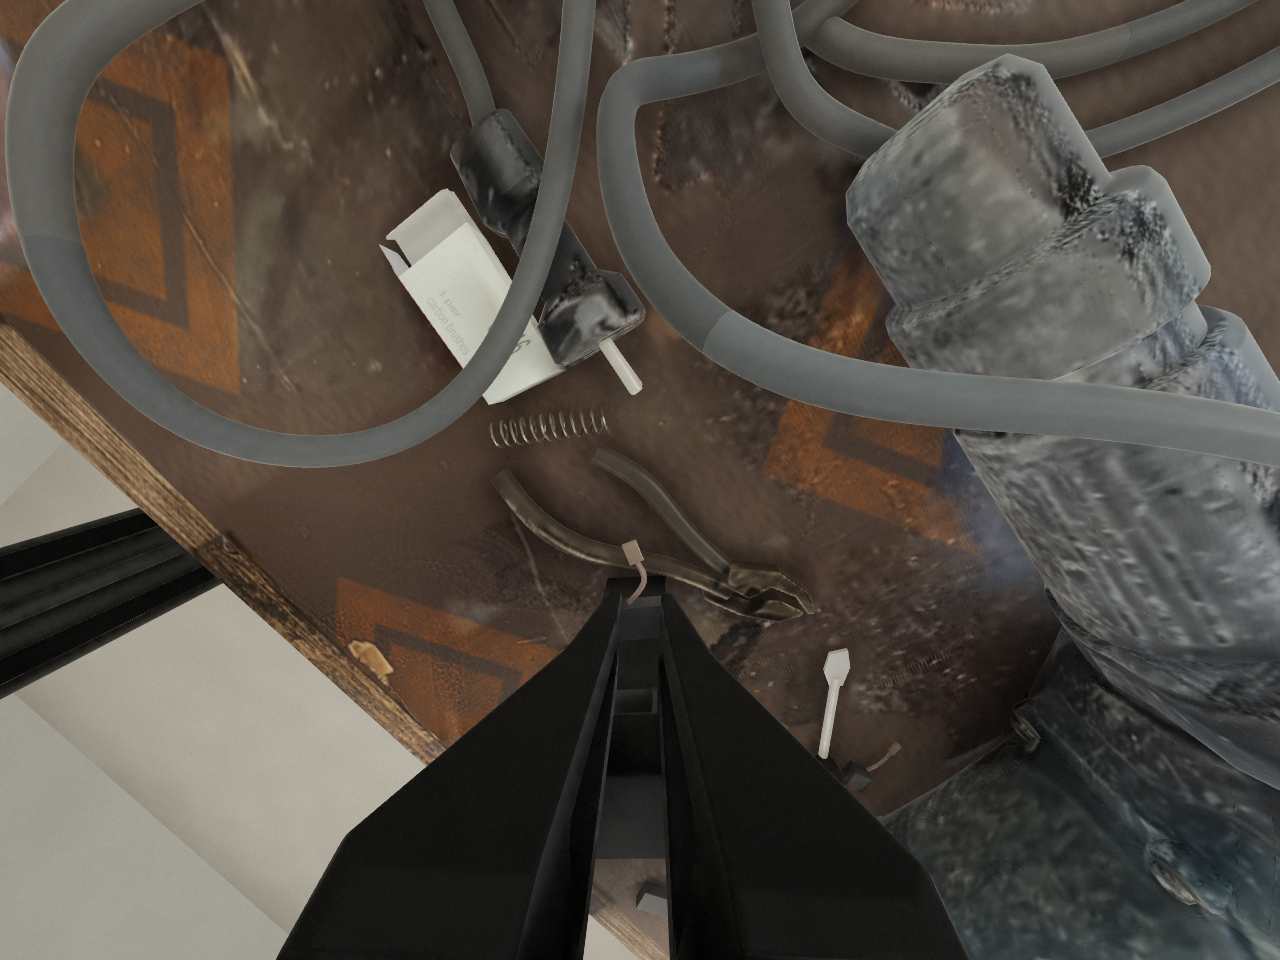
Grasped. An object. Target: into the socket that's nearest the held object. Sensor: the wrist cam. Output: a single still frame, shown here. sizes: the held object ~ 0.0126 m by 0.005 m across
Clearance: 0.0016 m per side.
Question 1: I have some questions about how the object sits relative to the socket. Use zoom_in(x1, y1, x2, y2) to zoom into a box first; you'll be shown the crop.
zoom_in(480, 500, 760, 780)
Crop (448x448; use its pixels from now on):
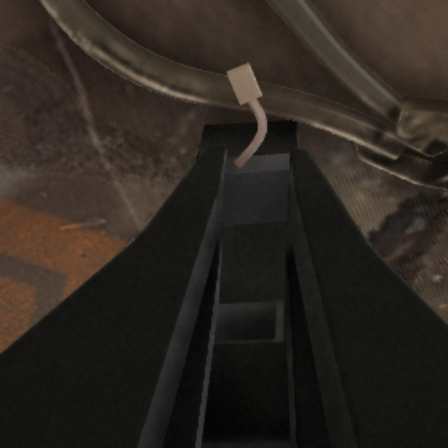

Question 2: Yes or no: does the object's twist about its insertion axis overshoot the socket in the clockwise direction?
No

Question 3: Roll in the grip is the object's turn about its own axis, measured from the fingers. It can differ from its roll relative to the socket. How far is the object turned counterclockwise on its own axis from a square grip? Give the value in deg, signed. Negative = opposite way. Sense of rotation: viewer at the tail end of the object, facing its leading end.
10

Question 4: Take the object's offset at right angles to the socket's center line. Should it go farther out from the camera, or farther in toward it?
Farther in toward the camera, 0.9 mm.

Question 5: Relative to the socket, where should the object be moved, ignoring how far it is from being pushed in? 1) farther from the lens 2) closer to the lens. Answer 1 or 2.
2

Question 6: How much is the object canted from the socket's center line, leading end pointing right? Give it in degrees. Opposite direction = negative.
-6

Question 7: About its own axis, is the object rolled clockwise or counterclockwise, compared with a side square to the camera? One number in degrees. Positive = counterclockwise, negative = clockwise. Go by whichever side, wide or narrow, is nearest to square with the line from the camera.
9

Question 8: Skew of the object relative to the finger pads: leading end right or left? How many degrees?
2° right
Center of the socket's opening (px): (232, 321)
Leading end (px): (255, 214)
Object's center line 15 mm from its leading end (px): (256, 137)
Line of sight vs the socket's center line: 45°
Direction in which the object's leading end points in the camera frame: [-0.01, 0.96, 0.28]
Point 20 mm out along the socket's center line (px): (220, 227)
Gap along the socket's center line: 20.9 mm
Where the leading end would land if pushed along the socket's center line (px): (265, 312)
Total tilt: 6°
